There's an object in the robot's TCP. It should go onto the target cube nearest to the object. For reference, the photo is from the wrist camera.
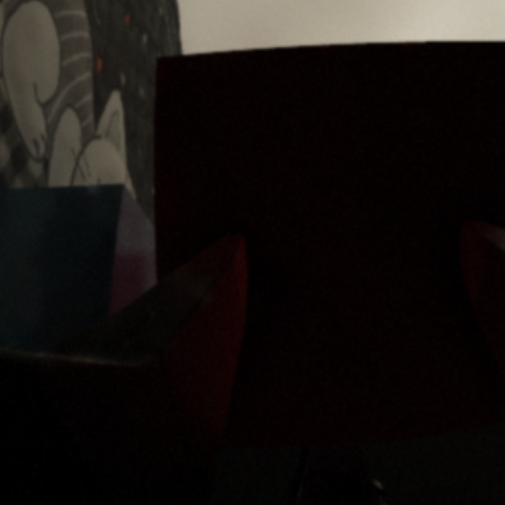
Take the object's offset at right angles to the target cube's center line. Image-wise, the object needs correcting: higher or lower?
Lower

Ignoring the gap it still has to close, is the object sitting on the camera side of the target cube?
Yes
